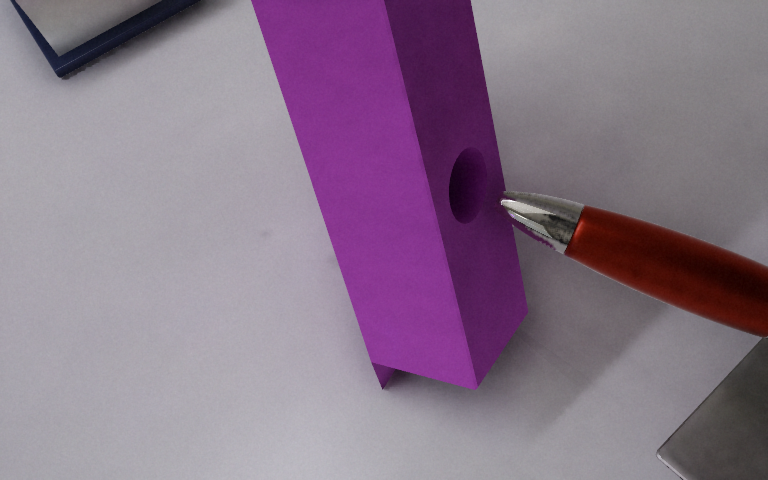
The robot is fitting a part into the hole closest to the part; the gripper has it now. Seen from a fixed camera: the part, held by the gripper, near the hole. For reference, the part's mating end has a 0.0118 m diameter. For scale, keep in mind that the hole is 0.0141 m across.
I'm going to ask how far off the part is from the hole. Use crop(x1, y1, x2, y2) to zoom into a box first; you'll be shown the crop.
crop(340, 10, 730, 400)
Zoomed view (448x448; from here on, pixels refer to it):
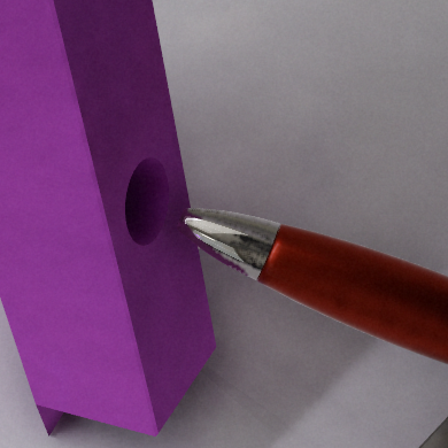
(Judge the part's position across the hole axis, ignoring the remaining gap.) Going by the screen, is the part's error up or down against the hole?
The error is down on the screen.
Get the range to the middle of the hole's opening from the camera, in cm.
15.3 cm
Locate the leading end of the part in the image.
(180, 218)
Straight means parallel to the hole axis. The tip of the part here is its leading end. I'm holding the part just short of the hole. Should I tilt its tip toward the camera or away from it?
Away from the camera.
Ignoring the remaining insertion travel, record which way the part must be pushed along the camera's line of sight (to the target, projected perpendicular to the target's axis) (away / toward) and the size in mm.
Toward, 6.2 mm
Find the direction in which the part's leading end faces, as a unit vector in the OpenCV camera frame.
[-0.92, -0.37, 0.15]
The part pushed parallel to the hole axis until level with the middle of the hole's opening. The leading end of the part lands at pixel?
(164, 216)
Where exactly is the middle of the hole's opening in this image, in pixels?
(147, 201)
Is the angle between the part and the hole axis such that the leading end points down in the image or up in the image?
Up
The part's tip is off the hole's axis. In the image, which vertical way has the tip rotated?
Up
